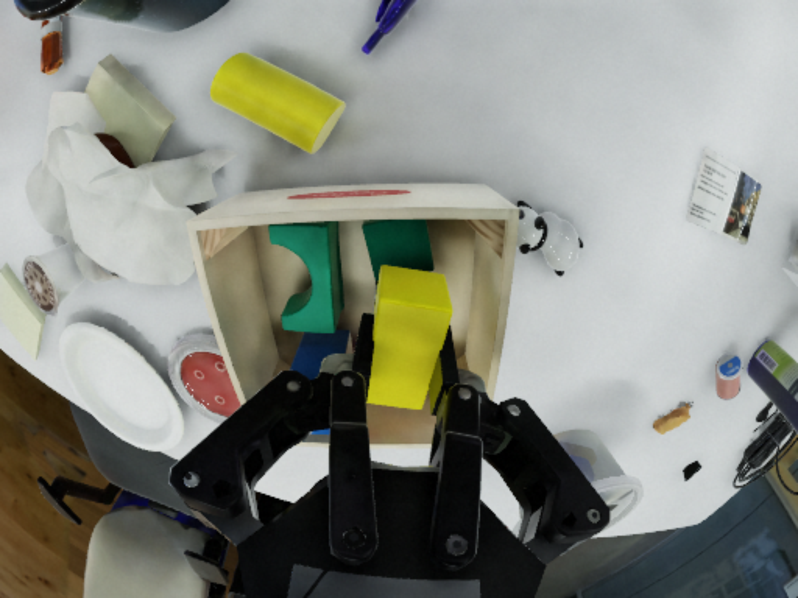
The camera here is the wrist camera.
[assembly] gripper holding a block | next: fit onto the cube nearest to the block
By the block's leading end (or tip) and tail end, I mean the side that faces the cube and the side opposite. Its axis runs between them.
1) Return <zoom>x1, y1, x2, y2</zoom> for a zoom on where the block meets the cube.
<zoom>310, 240, 480, 410</zoom>
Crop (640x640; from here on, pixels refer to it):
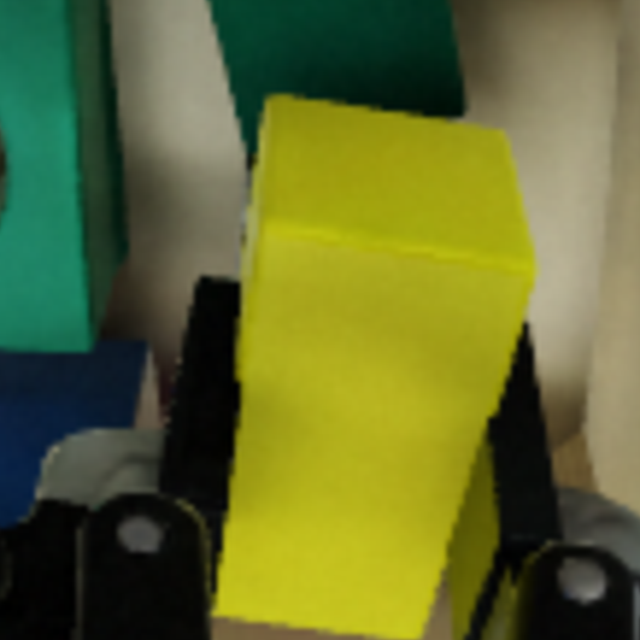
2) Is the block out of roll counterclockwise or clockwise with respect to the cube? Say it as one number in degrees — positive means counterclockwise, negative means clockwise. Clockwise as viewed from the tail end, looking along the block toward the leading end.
-1
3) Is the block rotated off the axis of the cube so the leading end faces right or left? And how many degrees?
2 degrees right
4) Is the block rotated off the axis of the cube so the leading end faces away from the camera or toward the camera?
Toward
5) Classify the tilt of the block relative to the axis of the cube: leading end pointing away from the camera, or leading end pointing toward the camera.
Toward
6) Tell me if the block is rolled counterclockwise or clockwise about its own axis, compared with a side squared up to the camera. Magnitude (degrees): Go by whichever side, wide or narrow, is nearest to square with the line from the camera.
8 degrees clockwise
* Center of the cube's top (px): (346, 283)
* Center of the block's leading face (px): (348, 311)
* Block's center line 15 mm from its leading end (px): (345, 386)
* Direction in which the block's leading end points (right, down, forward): [0.03, -0.54, 0.84]
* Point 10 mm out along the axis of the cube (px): (346, 323)
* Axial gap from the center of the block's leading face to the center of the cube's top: 7 mm
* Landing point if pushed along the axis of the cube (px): (347, 285)
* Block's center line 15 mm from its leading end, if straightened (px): (349, 377)
